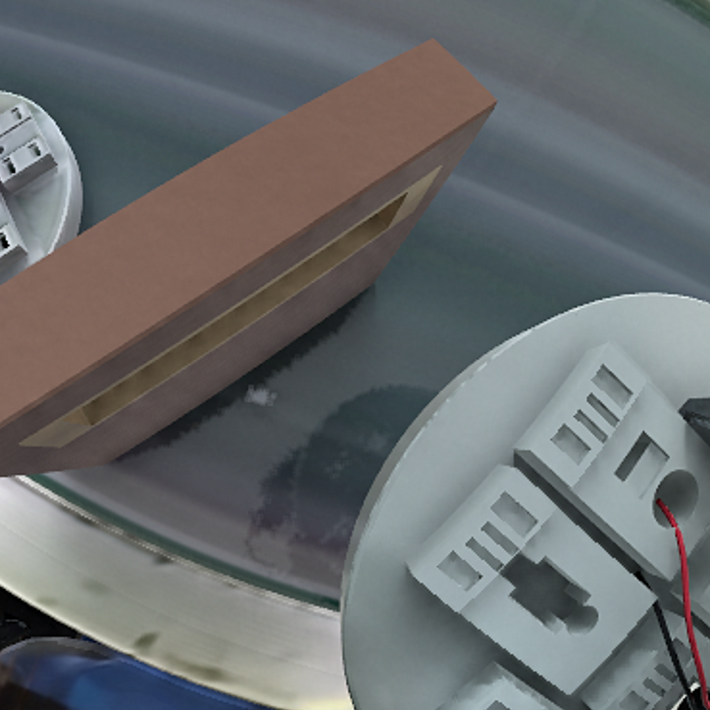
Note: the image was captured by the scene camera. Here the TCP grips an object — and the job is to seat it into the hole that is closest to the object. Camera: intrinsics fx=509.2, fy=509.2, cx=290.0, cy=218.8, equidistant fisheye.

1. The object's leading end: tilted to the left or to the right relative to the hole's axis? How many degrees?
8° left
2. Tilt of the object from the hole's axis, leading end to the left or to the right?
left
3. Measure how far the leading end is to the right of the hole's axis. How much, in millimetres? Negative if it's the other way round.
17
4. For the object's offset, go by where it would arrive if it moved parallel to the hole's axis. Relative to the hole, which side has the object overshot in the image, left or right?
Right
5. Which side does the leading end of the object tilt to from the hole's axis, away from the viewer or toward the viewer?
away
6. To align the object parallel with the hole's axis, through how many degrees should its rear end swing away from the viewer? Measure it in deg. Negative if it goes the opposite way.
3
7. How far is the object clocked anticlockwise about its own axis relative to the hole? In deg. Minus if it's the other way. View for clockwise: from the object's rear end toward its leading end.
8
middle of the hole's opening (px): (246, 314)
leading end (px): (435, 401)
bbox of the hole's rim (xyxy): [58, 189, 411, 426]
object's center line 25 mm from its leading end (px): (536, 494)
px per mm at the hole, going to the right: 5.7
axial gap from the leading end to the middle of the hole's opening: 32 mm
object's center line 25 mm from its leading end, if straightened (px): (518, 507)
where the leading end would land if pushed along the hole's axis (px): (321, 256)
